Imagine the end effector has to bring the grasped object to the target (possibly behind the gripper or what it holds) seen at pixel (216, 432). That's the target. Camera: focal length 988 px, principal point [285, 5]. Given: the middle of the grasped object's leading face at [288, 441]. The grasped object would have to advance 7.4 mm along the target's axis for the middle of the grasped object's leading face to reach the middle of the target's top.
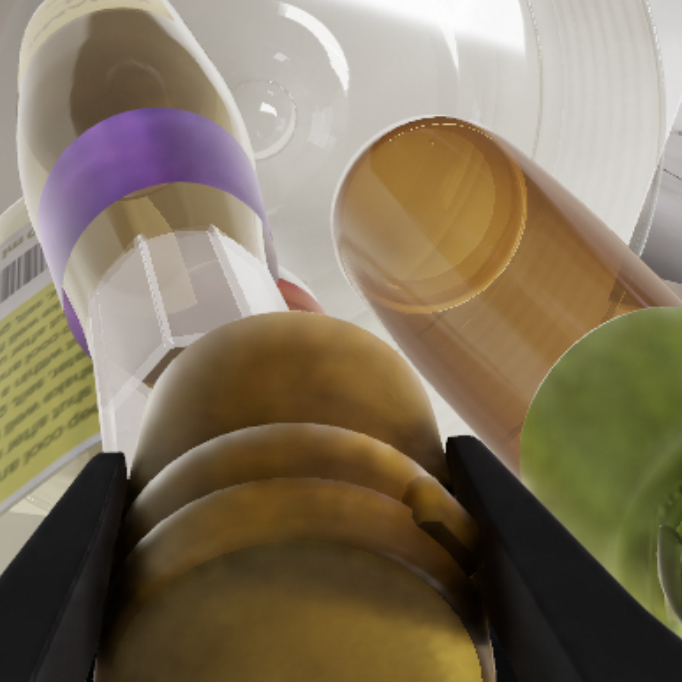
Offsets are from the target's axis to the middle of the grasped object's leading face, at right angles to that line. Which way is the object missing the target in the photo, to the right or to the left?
It's missing it to the right.
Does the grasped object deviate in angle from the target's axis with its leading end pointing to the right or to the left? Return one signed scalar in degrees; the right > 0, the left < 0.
13.0
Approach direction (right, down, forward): [-0.24, -0.19, 0.95]
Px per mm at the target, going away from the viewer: 7.2
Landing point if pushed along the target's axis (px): [273, 404]
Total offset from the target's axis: 7.5 mm
